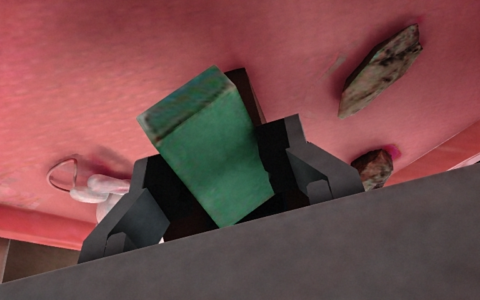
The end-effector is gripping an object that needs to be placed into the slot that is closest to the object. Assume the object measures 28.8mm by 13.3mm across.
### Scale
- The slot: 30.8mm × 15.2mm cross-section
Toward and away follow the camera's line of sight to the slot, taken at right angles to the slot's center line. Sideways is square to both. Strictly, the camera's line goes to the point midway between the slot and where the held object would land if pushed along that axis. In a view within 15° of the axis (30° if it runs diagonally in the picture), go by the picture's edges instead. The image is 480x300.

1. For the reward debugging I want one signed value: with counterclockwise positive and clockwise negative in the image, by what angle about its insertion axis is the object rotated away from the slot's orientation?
27°
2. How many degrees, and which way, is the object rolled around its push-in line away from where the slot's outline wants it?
27° counterclockwise.
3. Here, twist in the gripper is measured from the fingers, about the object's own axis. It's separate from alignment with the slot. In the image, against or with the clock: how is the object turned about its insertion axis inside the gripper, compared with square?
against the clock
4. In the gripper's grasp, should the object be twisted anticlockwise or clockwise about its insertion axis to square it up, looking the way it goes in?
Clockwise
